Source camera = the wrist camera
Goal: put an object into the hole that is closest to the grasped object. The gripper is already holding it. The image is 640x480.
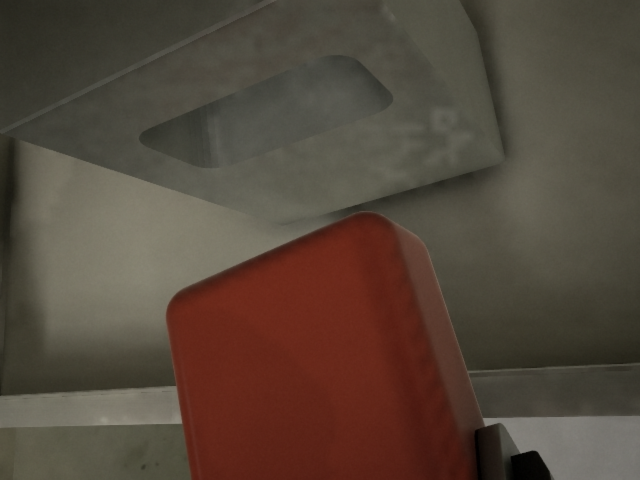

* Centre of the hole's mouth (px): x=265, y=121
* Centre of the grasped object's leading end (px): x=289, y=259
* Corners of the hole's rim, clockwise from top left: x=125, y=138, x=344, y=46, x=402, y=104, x=211, y=172
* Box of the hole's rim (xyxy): [125, 46, 402, 172]
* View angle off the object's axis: 71°
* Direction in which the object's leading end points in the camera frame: [-0.24, -0.91, 0.34]

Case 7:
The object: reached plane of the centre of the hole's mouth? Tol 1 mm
No
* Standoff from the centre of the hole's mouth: 38 mm
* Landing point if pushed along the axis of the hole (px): x=272, y=122

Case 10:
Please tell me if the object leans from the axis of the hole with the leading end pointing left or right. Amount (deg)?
6° left

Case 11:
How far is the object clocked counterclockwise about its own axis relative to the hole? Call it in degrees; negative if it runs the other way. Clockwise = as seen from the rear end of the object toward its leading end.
0

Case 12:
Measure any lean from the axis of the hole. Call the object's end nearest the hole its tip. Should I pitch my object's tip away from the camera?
No.

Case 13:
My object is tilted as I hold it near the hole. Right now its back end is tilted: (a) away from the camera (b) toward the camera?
b

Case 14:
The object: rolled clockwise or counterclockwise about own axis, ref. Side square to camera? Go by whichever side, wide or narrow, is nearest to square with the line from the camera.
Counterclockwise

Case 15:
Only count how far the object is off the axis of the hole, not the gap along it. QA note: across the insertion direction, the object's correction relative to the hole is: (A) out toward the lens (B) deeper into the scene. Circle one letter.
A

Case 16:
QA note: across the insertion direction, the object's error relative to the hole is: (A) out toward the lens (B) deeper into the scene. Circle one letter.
B
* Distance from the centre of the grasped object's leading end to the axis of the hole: 2 mm
